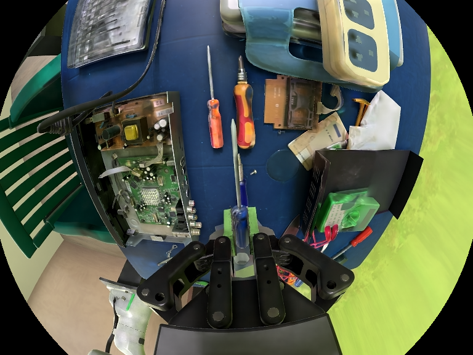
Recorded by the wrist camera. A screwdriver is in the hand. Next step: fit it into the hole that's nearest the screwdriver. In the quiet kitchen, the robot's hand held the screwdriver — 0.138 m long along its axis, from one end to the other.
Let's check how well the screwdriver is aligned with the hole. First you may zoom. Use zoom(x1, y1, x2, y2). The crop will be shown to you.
zoom(190, 190, 290, 290)
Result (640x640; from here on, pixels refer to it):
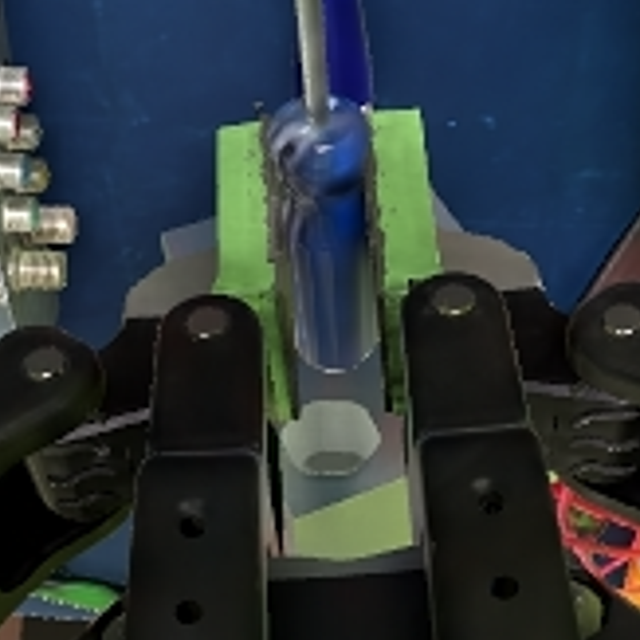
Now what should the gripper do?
Swing the screwdriver's tail end 8 degrees farther from the camera, pivoting on its leading end. Move the screwdriver 2.0 mm left. Then slide it straight in.
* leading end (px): (335, 341)
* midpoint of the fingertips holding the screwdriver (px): (324, 169)
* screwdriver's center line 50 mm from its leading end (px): (321, 165)
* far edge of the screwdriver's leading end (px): (333, 309)
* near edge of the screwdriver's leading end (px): (337, 375)
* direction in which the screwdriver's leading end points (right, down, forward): [0.06, 0.80, 0.60]
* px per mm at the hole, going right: 5.0
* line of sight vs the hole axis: 34 degrees
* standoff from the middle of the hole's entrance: 32.3 mm
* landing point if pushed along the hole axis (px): (340, 439)
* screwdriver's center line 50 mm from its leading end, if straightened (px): (323, 130)
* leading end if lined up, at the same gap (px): (323, 339)
